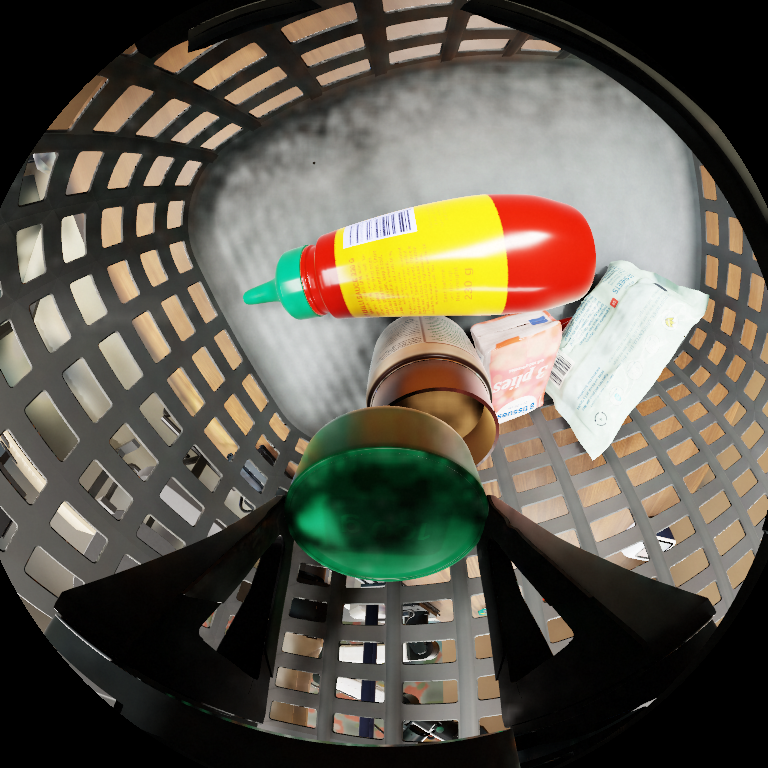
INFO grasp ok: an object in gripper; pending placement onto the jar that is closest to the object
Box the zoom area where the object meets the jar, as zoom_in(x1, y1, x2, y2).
zoom_in(290, 330, 620, 660)
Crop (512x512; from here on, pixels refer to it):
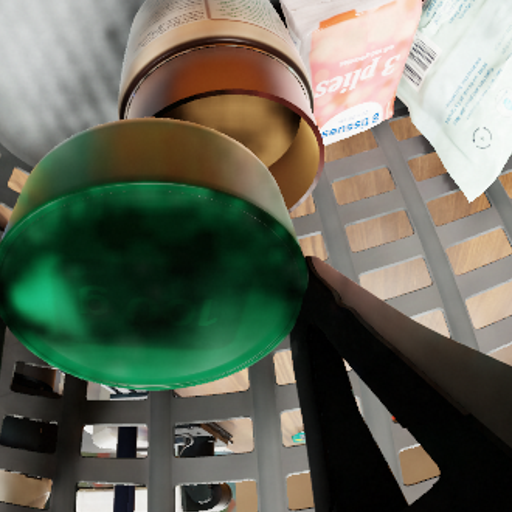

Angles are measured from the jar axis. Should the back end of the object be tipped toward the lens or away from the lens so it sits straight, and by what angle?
Away from the lens, 12°

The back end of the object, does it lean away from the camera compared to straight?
No

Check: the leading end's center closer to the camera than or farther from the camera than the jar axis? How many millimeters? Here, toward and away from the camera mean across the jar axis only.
Closer, 2.0 mm

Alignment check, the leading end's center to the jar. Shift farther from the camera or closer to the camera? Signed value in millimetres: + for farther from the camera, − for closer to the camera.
2.0

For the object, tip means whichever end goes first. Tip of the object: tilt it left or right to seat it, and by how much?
Right by 2°

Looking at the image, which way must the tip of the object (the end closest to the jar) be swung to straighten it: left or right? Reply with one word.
right
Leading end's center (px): [150, 239]
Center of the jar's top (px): [225, 174]
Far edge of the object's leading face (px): [160, 323]
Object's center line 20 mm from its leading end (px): [149, 299]
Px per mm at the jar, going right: 3.5
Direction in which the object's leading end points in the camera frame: [0.02, -0.36, 0.93]
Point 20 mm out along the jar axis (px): [231, 228]
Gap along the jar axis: 23.8 mm
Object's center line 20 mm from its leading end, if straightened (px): [147, 310]
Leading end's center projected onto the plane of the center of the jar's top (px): [153, 173]
